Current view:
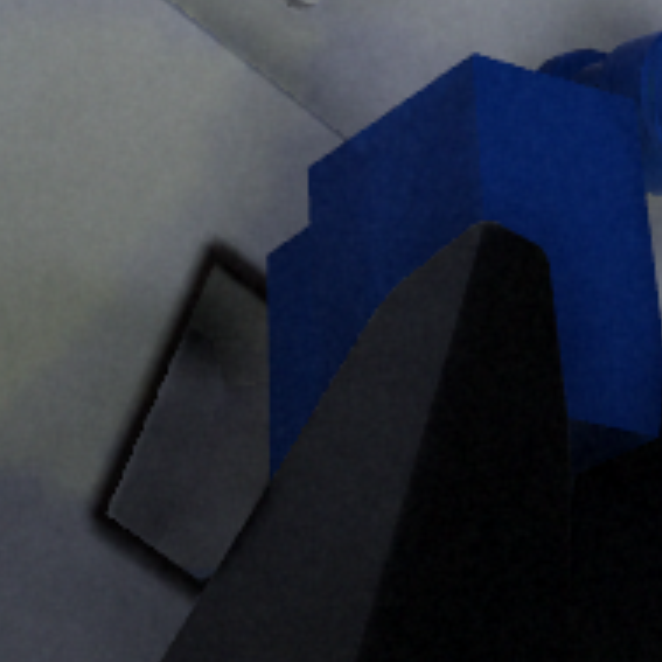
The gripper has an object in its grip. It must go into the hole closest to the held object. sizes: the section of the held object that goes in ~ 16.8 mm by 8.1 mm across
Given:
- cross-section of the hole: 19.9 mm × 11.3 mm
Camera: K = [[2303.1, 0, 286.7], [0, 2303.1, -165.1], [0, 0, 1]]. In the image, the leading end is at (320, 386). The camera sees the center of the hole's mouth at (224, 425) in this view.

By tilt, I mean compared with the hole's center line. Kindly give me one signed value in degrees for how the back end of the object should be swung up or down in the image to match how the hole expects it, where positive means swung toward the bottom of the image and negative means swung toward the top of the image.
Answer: +12°
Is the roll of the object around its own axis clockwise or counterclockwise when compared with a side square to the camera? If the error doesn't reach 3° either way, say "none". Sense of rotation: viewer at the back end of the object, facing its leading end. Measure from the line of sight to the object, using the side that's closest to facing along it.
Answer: Clockwise
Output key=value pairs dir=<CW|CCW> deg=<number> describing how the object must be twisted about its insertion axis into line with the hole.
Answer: dir=CW deg=20
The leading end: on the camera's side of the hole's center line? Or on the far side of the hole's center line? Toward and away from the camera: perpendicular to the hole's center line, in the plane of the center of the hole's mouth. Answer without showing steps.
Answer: Camera's side
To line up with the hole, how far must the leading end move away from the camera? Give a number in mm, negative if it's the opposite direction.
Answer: 2
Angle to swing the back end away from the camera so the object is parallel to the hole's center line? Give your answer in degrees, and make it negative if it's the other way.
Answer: 1
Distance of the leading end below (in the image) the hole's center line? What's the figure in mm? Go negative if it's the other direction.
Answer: -1
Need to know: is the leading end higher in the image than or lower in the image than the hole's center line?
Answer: Higher
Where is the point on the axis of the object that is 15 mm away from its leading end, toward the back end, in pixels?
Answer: (456, 309)
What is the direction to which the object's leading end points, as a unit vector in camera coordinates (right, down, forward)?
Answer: [-0.53, 0.48, 0.70]
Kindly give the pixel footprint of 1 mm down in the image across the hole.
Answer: 14.9
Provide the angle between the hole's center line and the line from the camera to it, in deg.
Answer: 35°
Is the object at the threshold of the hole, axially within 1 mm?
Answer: No
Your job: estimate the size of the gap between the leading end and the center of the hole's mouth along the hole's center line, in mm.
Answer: 14 mm
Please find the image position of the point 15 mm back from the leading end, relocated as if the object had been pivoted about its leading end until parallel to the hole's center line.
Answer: (472, 362)
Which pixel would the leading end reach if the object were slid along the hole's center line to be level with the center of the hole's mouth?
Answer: (198, 406)
